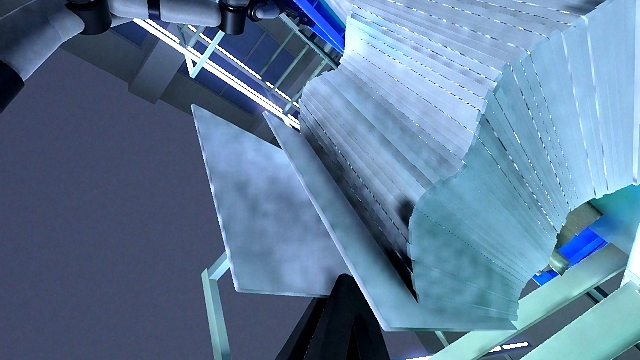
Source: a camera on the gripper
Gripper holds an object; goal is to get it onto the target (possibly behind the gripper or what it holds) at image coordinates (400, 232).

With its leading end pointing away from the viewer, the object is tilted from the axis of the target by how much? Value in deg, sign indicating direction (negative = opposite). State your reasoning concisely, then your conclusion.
Leading end at (327, 213)
10 mm back along its center line: (316, 224)
If it were straight, that would be at (316, 224)
The difference has a component of 0.2 px away from the viewer
At about 0.66 px/mm, that's 0.2 / 0.66 = 0.3 mm
Its rear end leans asin(0.3 / 10) = 2° that way, so its leading end points toward the viewer
So: -2

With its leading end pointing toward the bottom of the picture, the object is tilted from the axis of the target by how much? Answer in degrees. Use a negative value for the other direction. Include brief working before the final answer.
Leading end at (327, 213)
10 mm back along its center line: (316, 224)
If it were straight, that would be at (316, 224)
The difference has a component of 0.2 px toward the top of the picture
At about 1.7 px/mm, that's 0.2 / 1.7 = 0.1 mm
Its rear end leans asin(0.1 / 10) = 1° that way, so its leading end points toward the bottom of the picture
So: 1

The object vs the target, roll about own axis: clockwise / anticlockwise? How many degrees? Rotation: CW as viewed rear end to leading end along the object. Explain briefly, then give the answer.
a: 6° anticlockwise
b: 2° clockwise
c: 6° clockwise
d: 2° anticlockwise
Across its leading end, its midline runs from (295, 156) to (376, 298)
Matched to the target, that would run from (296, 157) to (374, 298)
So it's rolled about 2° clockwise
So: b
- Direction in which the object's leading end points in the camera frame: [0.66, -0.70, -0.29]
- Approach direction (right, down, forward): [0.66, -0.70, -0.27]
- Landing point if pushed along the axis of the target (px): (354, 185)
